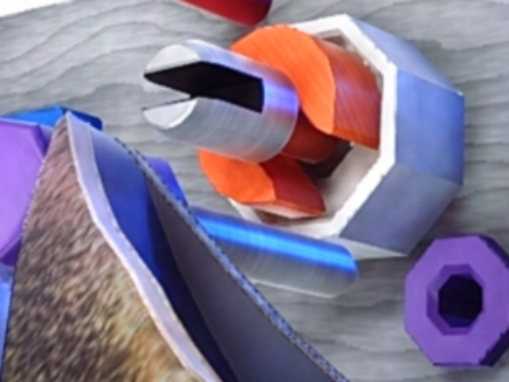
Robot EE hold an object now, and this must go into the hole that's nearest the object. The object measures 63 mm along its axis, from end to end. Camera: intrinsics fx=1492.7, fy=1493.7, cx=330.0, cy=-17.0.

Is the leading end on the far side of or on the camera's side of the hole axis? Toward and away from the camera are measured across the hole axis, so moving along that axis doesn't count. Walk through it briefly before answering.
Leading end at (346, 273), hole at (455, 299)
Gap along the axis ≈ 23.0 mm
Pushed straight in, it lands at (442, 296)
Its miss has a component of 13.4 px away from the camera
Scale that way ≈ 5.87 px/mm
Offset = 13.4 / 5.87 = 2.3 mm
Final answer: Far side

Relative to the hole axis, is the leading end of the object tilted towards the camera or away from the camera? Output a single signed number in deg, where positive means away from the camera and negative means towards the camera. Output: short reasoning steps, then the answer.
If it were straight, the object would be seen about 38° from end-on
It's seen about 34° from end-on
Its tail end leans 38 - 34 = 4° towards the camera, so its leading end points away from the camera
Final answer: +4
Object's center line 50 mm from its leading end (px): (86, 210)
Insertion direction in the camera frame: [0.61, 0.28, 0.74]
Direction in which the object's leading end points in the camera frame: [0.56, 0.29, 0.78]
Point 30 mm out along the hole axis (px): (326, 269)
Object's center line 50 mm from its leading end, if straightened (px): (63, 208)
